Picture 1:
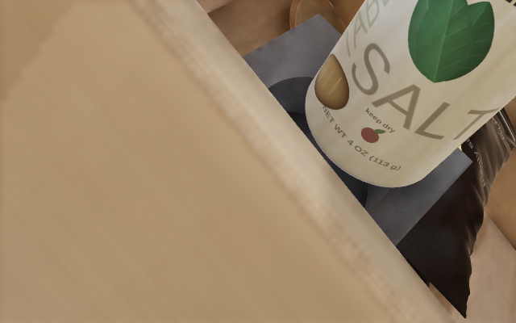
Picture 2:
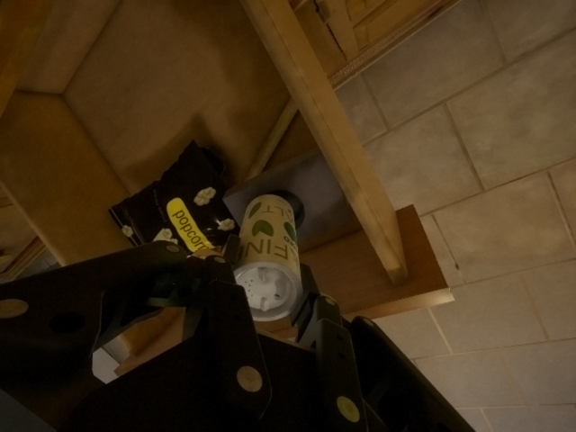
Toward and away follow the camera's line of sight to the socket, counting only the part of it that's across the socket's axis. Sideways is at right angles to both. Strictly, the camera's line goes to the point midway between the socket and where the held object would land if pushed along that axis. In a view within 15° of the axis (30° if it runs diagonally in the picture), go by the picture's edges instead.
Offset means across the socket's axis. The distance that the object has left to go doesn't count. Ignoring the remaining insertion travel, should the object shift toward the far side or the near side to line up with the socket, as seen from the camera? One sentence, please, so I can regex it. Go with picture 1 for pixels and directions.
It should shift toward the near side.

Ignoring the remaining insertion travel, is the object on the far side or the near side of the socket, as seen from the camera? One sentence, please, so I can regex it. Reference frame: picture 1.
It is on the far side.

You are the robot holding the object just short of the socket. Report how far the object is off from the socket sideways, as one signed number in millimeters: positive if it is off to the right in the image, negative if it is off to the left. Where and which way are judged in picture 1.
+6.8 mm

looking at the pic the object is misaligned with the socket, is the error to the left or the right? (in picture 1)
to the right
